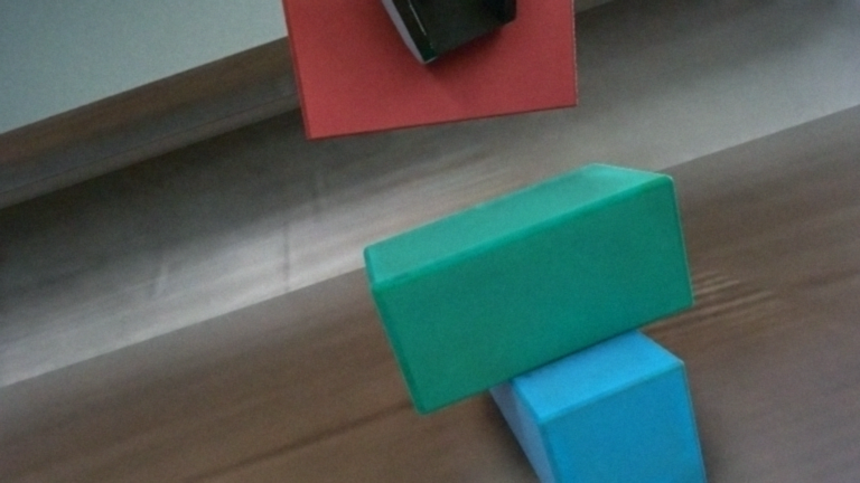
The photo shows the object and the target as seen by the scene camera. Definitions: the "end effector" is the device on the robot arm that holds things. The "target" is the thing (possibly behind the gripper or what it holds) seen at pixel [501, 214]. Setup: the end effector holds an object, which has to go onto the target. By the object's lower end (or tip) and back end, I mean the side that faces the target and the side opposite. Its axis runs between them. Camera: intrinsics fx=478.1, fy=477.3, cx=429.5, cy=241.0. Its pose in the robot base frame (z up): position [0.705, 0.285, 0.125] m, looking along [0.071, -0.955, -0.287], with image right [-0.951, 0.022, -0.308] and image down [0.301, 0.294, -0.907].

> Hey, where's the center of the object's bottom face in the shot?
(437, 123)

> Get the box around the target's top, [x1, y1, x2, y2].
[360, 160, 677, 289]

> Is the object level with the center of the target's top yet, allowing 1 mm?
No

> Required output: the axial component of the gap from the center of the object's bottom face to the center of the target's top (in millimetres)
20.2 mm

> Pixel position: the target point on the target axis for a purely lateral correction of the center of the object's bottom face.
(474, 120)

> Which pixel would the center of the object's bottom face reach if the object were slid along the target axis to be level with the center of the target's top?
(460, 198)

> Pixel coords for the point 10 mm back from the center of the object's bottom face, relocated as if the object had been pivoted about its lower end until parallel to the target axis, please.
(424, 83)

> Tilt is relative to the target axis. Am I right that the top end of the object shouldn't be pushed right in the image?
Yes

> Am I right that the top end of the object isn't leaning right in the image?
No

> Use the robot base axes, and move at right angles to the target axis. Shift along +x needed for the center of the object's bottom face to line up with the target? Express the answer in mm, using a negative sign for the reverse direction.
-6.6

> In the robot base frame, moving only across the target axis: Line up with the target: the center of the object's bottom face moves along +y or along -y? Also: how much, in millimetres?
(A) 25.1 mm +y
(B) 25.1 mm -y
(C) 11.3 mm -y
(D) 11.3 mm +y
A

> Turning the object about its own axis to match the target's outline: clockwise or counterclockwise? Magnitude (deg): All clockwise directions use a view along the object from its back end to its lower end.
Counterclockwise, 3°

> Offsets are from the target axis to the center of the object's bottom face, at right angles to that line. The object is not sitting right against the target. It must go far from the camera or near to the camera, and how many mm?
Near to the camera, by 24.8 mm.

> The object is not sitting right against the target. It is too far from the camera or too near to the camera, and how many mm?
Too far from the camera, by 24.8 mm.

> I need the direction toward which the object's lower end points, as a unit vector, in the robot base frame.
[0.19, 0.05, -0.98]

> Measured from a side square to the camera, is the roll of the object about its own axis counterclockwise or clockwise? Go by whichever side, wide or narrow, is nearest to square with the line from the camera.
Counterclockwise

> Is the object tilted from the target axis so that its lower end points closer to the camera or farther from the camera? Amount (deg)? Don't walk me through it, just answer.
Closer, 3°

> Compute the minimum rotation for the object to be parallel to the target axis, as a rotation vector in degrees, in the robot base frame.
[-3, 11, 0]

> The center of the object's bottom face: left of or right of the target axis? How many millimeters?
Left, 7.9 mm

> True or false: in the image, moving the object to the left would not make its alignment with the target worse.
False
